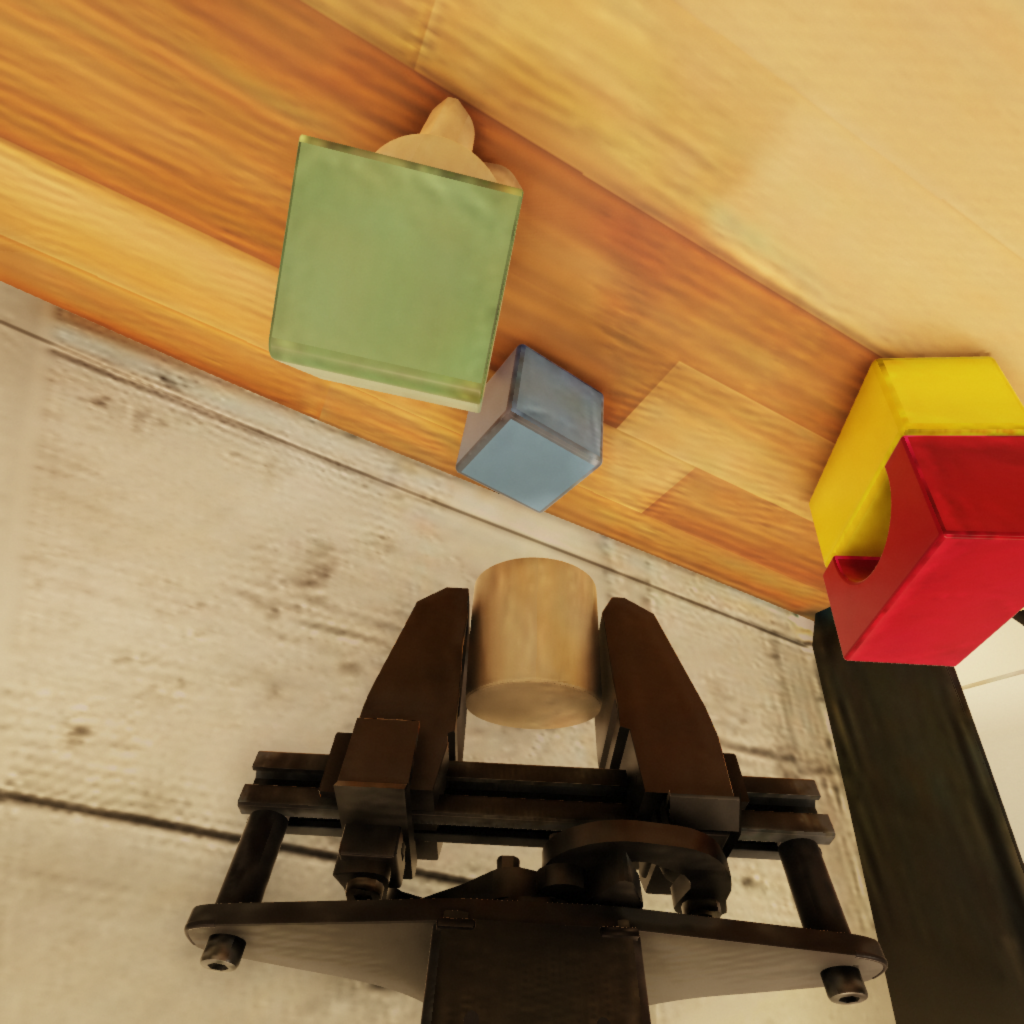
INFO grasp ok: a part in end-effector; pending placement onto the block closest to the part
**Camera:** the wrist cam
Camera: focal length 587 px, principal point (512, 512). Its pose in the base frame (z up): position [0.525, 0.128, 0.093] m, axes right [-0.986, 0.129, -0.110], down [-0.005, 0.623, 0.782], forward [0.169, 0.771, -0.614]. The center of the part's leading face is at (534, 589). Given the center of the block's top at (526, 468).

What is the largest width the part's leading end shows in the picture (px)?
122 px
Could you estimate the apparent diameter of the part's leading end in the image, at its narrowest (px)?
62 px
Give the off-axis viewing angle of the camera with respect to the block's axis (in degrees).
48°
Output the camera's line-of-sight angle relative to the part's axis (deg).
60°
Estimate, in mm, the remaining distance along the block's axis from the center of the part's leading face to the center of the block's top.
34.1 mm
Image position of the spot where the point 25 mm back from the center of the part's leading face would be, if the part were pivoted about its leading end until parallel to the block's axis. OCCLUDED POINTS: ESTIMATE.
(525, 689)
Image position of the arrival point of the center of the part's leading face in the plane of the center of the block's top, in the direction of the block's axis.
(545, 483)
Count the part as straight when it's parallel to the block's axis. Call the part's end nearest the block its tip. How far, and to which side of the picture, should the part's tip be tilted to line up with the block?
4° to the right
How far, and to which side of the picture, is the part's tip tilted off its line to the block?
4° to the left
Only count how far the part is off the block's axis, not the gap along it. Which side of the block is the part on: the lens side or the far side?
the far side
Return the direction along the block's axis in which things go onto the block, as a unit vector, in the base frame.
[0.00, 0.00, -1.00]
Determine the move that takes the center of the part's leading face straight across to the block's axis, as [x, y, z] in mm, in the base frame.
[4.7, -6.0, 0.0]
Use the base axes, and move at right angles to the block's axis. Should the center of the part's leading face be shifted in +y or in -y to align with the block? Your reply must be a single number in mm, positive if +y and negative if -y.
-6.0
